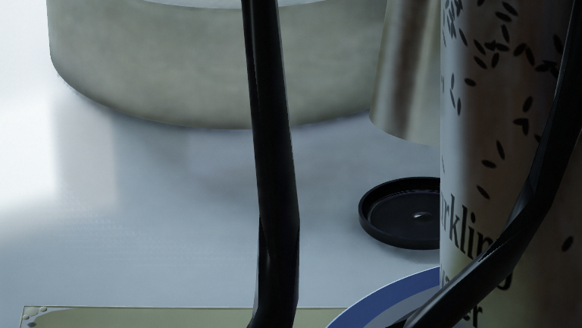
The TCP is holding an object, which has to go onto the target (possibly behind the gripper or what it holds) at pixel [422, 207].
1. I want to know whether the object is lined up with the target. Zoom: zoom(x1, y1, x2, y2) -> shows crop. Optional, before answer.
zoom(270, 0, 520, 250)
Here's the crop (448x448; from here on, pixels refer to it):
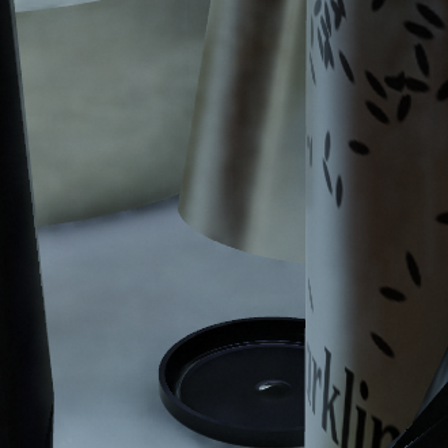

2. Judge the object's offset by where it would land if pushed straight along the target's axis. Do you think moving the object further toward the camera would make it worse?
No

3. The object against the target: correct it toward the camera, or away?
toward the camera

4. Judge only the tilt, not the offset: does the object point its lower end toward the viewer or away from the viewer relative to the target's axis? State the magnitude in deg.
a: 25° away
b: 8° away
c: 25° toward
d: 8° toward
d

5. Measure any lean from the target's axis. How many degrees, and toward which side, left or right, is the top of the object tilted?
9 degrees, right

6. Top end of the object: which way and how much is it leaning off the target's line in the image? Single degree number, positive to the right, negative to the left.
9°
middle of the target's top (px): (273, 372)
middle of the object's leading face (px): (289, 224)
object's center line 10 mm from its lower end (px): (300, 156)
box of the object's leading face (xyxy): [177, 184, 400, 264]
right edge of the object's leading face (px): (401, 240)
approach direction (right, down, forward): [0.03, 0.88, 0.47]
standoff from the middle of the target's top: 23 mm
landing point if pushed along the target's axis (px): (289, 365)
